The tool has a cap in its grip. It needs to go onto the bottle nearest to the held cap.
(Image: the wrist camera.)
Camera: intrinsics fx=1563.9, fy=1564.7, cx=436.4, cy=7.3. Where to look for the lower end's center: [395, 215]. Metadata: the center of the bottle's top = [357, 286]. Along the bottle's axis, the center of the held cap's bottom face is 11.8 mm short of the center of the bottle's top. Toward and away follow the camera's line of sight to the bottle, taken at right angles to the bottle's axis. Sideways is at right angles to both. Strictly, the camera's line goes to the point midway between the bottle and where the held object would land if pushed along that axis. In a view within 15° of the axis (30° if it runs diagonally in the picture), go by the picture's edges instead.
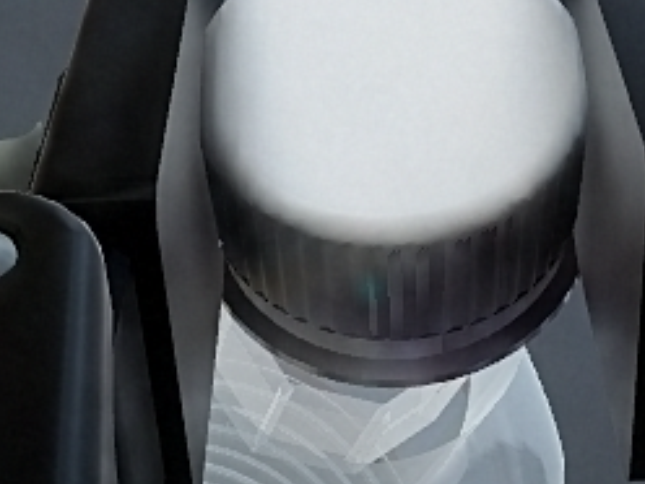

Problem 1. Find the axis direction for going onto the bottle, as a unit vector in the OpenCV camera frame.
[-0.24, 0.53, 0.81]

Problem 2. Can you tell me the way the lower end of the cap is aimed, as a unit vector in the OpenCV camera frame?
[0.00, 0.67, 0.74]

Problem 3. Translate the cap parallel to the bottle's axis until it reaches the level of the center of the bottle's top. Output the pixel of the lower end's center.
[361, 281]

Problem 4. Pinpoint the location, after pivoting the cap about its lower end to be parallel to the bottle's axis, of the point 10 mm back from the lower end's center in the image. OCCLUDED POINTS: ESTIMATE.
[429, 150]

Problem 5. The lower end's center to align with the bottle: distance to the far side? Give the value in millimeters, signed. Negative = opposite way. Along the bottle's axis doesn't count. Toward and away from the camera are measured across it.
-0.5

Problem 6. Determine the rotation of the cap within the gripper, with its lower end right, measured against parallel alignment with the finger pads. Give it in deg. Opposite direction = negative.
0

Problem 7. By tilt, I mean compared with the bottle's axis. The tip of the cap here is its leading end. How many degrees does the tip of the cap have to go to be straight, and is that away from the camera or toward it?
3°, away from the camera

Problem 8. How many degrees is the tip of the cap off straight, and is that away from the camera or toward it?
3°, toward the camera

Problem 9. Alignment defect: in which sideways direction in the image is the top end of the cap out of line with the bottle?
Left

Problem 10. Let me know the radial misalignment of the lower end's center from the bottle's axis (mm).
0.5 mm
